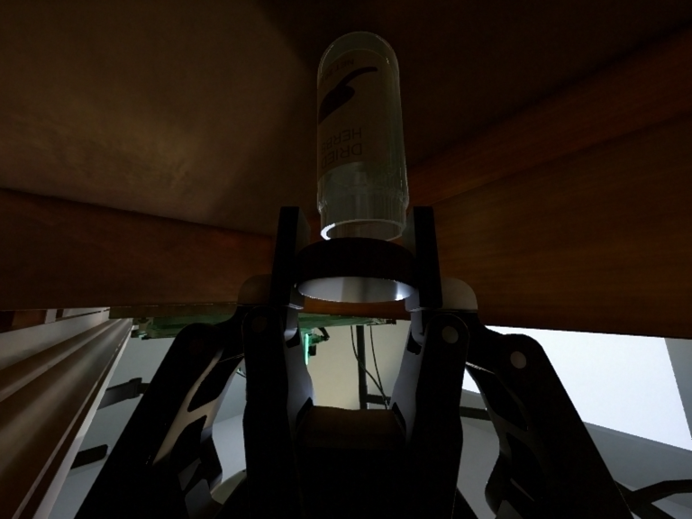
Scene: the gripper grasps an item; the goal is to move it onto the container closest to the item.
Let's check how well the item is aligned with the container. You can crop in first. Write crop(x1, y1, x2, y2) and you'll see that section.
crop(240, 150, 440, 350)
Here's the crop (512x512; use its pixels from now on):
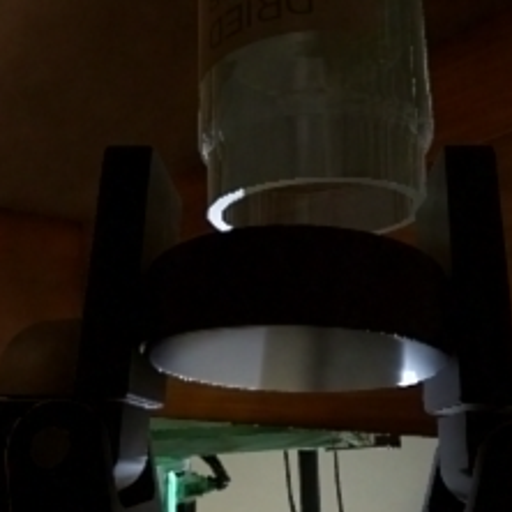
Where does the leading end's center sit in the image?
(295, 288)
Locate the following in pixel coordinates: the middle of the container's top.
(317, 216)
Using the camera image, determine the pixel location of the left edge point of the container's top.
(210, 222)
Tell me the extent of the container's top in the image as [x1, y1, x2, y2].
[208, 177, 428, 242]
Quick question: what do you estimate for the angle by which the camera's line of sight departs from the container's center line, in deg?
74
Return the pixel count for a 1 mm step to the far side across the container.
1.6
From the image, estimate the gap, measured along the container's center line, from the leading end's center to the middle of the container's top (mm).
14.8
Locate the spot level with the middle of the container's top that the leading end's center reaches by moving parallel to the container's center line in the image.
(291, 195)
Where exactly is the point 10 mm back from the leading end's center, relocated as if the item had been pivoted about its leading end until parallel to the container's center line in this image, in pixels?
(297, 354)
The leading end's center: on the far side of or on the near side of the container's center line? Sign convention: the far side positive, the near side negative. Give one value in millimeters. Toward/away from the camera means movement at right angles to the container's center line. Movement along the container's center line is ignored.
-12.3
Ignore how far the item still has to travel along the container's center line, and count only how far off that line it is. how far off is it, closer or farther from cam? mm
closer, 12.3 mm
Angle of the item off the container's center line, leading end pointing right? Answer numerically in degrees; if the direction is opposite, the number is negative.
+3
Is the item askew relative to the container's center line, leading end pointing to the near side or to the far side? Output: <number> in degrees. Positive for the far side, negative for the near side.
+11
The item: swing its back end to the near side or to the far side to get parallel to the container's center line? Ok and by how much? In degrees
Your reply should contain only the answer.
11° to the far side
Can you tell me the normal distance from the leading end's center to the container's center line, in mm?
13.0
